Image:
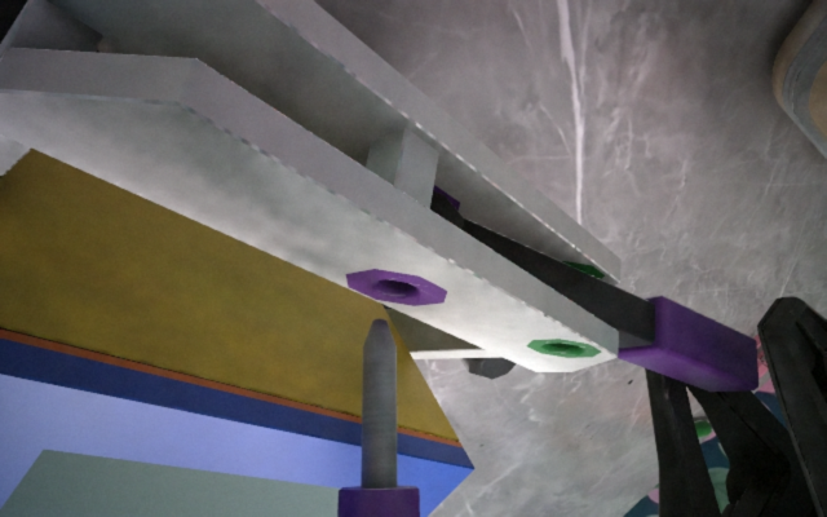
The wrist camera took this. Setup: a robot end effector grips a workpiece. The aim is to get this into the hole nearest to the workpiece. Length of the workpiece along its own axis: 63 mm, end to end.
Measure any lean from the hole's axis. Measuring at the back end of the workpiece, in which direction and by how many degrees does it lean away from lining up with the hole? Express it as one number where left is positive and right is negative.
-10°

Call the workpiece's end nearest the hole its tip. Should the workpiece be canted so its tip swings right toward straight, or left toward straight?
Right

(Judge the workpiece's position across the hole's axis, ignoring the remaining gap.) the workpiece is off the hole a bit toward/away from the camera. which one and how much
away, 8.2 mm

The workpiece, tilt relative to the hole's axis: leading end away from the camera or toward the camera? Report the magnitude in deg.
toward, 1°
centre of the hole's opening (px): (396, 288)
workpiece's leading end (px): (379, 319)
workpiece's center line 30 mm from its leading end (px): (379, 499)
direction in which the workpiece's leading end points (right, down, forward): [-0.02, -0.95, 0.32]
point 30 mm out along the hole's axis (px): (363, 475)
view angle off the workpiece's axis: 77°
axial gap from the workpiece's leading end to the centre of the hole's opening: 3.7 mm
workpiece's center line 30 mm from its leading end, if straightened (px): (346, 497)
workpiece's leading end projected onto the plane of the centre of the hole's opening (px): (383, 300)
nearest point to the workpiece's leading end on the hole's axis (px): (392, 309)
